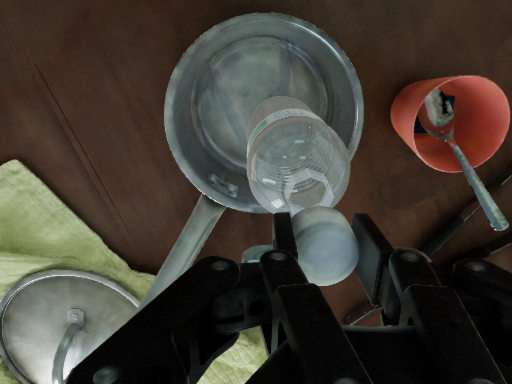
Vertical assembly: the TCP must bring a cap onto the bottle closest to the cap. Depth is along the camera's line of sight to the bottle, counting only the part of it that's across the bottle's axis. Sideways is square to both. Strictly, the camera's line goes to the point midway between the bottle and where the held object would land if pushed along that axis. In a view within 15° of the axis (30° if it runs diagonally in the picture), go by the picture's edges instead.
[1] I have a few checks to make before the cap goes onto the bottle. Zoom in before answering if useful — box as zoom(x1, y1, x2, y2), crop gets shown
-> zoom(230, 120, 370, 260)
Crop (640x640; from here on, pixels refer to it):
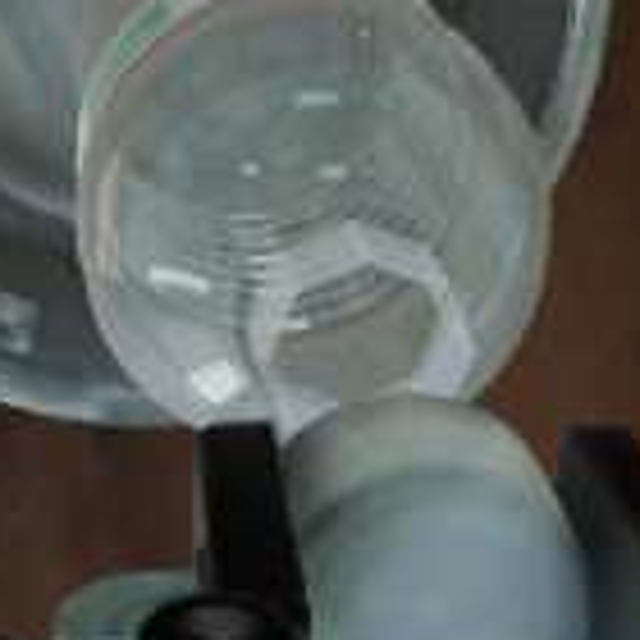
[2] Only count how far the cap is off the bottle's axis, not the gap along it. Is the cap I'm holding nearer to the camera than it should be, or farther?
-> It's farther than it should be.
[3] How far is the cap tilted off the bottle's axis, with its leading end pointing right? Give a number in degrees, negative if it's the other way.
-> 0
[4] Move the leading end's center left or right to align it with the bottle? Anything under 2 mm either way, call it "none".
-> right
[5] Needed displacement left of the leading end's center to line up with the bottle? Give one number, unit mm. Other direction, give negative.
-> -3.7
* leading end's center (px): [397, 535]
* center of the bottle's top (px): [365, 356]
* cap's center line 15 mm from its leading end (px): [425, 612]
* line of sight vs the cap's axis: 28 deg
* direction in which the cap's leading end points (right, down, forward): [-0.02, -0.34, 0.94]
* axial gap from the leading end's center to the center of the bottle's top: 33.5 mm
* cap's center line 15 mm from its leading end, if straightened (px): [425, 611]
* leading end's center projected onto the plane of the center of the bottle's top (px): [348, 404]
